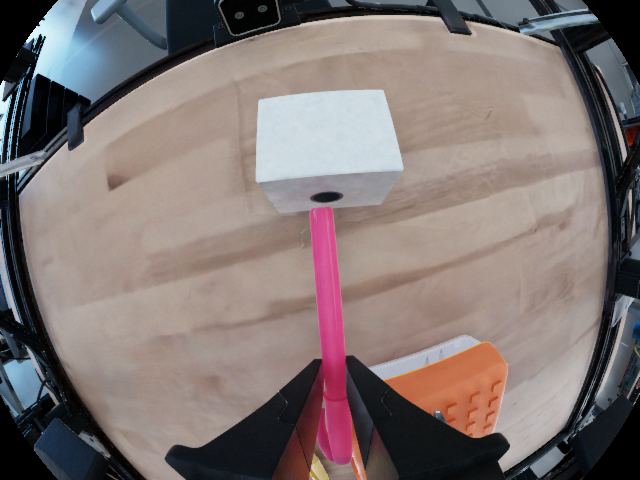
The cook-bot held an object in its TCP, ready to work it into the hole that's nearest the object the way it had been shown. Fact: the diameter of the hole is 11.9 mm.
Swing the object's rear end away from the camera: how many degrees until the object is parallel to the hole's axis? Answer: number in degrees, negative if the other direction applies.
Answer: -11
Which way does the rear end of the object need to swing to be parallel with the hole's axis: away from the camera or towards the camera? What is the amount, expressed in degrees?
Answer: Towards, 11°
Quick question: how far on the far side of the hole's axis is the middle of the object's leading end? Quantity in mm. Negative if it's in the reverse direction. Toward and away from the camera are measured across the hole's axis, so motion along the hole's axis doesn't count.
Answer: -6.2
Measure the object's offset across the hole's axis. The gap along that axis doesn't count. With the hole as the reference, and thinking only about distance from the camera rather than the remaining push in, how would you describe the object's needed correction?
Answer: Further from the camera
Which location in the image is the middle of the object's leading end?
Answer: (320, 208)
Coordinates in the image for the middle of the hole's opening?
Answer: (326, 197)
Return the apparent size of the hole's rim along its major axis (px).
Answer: 28 px
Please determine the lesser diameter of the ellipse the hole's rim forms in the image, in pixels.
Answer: 9 px
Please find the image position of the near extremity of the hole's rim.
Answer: (326, 192)
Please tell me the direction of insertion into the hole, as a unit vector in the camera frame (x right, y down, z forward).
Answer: [-0.08, -0.98, 0.17]
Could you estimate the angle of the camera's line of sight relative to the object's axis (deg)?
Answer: 84°
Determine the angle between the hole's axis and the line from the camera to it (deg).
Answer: 71°
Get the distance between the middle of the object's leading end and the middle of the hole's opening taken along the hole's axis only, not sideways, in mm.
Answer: 6.5 mm
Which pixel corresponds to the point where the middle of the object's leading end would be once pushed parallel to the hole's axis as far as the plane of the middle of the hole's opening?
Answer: (319, 193)
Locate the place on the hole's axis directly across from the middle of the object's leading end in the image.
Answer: (328, 211)
